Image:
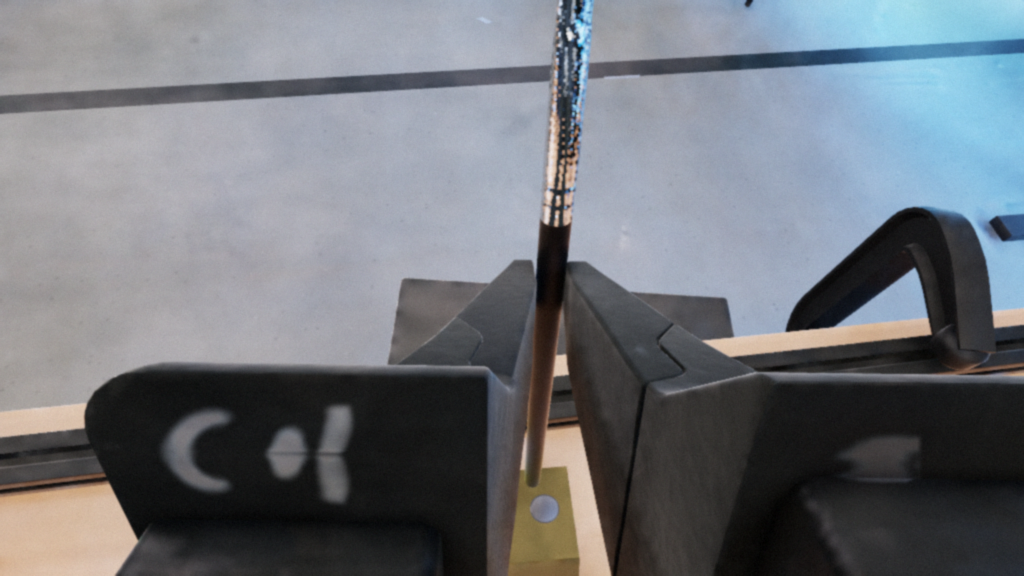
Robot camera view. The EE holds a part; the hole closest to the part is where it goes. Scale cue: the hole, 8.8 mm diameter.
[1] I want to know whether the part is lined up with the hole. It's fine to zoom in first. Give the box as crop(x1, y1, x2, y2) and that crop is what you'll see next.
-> crop(480, 430, 590, 540)
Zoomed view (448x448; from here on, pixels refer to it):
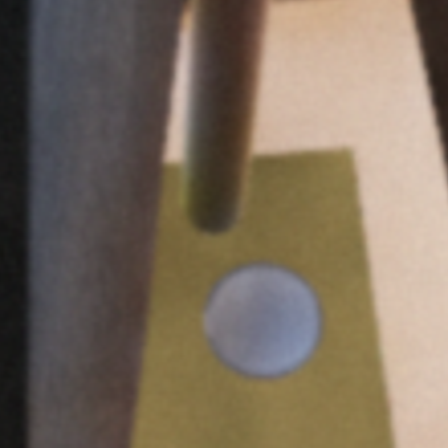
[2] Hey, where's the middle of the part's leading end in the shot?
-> (211, 211)
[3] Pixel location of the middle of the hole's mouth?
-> (263, 319)
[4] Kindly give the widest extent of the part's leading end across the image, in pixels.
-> 63 px
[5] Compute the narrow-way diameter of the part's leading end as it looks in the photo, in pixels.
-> 59 px
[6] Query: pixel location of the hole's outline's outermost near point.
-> (267, 374)
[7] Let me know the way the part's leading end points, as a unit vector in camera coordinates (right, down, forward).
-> [-0.02, 0.72, 0.70]
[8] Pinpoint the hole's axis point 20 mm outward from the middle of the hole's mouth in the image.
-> (257, 197)
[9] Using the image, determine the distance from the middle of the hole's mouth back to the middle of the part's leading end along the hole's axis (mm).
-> 12.6 mm
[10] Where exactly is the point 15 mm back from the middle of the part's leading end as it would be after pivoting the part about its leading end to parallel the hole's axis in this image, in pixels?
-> (204, 111)
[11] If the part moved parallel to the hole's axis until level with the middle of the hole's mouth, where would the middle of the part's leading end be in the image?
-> (217, 286)
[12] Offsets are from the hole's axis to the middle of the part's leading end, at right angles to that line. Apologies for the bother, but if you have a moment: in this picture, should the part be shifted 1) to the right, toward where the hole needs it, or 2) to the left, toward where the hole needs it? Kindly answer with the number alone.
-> 1
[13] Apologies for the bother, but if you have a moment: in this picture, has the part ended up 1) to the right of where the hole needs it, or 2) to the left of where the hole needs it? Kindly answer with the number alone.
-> 2
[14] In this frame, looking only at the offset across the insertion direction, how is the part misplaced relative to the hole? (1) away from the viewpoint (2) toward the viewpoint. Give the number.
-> 1
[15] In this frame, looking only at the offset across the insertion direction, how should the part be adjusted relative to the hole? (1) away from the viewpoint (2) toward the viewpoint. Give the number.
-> 2
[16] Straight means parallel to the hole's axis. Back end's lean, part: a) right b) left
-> a
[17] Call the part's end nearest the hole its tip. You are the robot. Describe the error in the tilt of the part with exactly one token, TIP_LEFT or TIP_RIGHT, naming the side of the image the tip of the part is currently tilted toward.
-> TIP_LEFT
